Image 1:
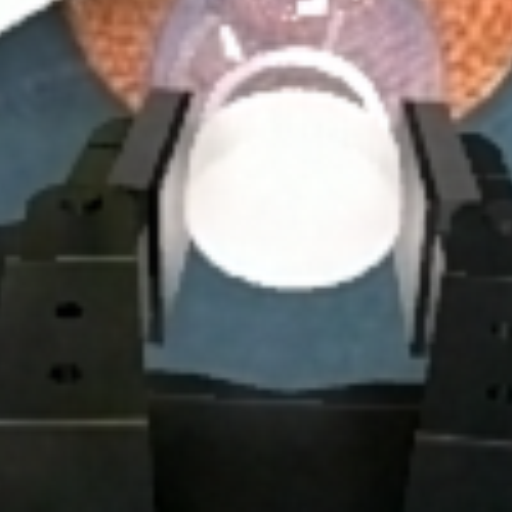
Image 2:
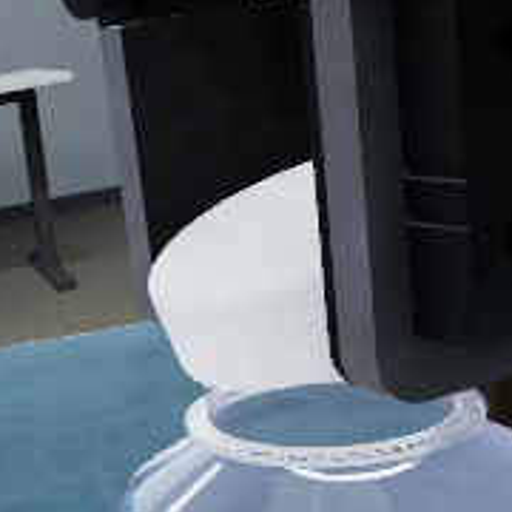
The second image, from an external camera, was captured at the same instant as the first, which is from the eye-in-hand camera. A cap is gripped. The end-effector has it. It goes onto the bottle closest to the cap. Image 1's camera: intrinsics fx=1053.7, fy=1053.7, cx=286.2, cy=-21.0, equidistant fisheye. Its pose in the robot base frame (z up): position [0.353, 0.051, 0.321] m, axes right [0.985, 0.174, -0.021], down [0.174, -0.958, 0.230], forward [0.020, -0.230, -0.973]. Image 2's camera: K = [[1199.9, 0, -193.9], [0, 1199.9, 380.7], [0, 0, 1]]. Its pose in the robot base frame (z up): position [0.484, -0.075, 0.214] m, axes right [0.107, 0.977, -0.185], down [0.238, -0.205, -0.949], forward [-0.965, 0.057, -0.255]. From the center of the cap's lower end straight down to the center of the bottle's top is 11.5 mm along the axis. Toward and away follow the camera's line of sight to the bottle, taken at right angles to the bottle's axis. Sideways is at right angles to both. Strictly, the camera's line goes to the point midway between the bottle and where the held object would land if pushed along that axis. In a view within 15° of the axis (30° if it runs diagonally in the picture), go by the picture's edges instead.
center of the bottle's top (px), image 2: (327,406)
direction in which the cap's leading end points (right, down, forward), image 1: [0.04, -0.56, 0.83]
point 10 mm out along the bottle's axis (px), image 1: (293,165)
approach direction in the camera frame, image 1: [0.02, -0.23, 0.97]
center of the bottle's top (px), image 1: (294,140)
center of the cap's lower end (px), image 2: (322,306)
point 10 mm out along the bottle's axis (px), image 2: (321,319)
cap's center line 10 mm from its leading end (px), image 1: (292,218)

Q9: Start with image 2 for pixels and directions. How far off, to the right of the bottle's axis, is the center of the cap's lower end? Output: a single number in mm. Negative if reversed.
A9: 0.2
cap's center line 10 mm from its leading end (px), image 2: (286,228)

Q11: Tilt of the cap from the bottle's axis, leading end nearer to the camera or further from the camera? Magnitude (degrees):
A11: further, 12°

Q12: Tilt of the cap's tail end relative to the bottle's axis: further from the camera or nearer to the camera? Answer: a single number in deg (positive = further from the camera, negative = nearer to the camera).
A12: -12
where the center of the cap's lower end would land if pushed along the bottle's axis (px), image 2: (329,406)
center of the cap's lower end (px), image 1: (295,169)
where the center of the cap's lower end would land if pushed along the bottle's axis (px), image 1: (296,140)

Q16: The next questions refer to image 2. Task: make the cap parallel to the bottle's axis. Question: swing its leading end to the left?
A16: yes

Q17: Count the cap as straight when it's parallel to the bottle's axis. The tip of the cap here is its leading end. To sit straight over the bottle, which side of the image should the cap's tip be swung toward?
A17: Left
